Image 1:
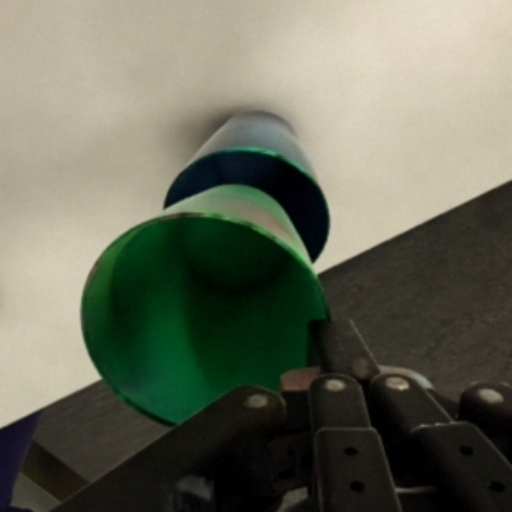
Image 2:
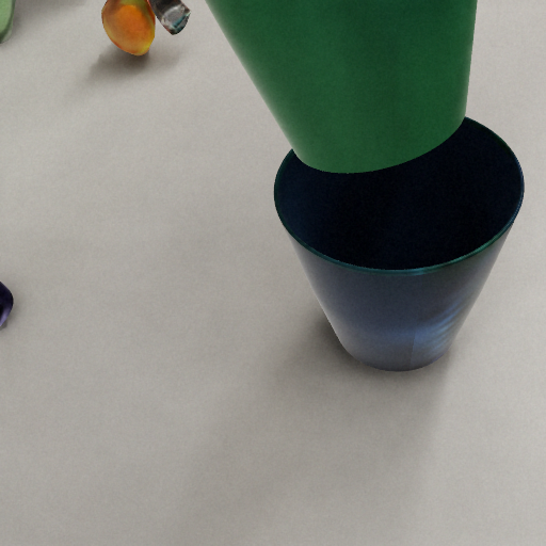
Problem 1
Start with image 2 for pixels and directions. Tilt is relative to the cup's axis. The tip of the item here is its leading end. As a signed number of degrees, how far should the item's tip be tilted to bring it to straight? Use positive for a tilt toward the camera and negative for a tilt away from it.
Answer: -8°

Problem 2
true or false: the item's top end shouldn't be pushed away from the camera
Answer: true

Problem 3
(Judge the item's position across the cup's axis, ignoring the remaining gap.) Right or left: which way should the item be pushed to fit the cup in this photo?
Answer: It should be pushed to the right.

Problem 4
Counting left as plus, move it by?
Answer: -5.4 mm

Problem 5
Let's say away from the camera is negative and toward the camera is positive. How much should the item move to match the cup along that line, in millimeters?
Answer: +1.4 mm

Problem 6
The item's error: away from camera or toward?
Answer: Away from the camera.

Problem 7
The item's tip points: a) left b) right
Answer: b
